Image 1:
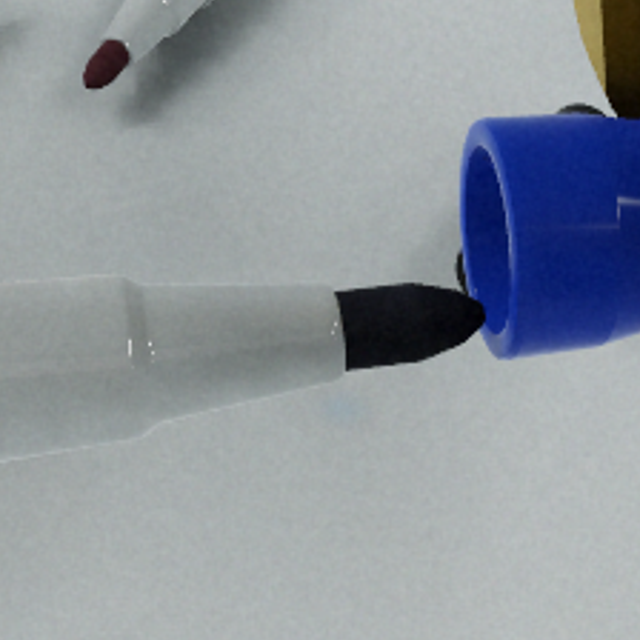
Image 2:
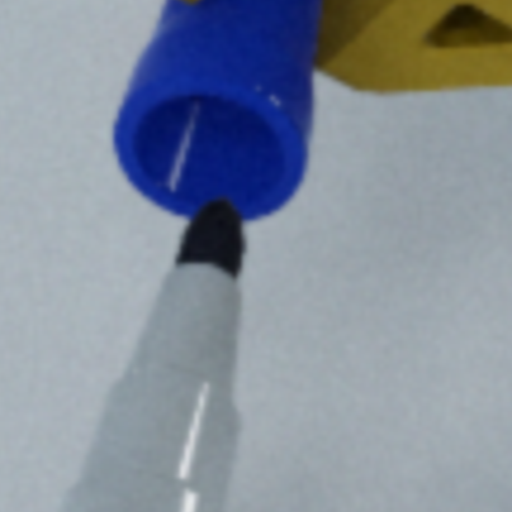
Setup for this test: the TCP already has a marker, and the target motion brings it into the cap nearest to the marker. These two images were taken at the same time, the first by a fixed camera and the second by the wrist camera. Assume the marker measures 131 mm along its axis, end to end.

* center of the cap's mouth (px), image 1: (485, 240)
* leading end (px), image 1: (484, 313)
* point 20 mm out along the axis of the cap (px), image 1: (131, 276)
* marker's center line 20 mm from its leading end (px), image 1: (131, 356)
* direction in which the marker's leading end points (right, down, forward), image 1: [0.97, -0.13, 0.20]
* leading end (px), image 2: (223, 202)
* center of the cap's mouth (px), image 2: (208, 155)
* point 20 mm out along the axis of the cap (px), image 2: (157, 364)
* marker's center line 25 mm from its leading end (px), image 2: (157, 475)
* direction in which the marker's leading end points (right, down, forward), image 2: [0.12, -0.74, 0.66]
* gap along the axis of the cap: 0 mm
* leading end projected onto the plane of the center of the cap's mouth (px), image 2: (224, 198)
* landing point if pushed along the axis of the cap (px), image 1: (492, 312)

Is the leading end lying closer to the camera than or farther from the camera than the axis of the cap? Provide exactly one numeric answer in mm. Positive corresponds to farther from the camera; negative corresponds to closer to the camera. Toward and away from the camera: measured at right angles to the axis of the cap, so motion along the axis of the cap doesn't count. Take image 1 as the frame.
0

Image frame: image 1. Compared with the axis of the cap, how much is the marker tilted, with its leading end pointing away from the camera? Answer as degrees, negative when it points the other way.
-1

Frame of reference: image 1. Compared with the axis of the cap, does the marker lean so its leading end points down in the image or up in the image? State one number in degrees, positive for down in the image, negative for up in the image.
-1

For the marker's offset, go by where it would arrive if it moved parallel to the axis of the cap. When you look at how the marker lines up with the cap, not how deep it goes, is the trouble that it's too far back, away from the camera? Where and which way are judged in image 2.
Yes

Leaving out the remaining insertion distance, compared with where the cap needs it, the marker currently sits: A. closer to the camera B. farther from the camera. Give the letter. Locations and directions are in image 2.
B
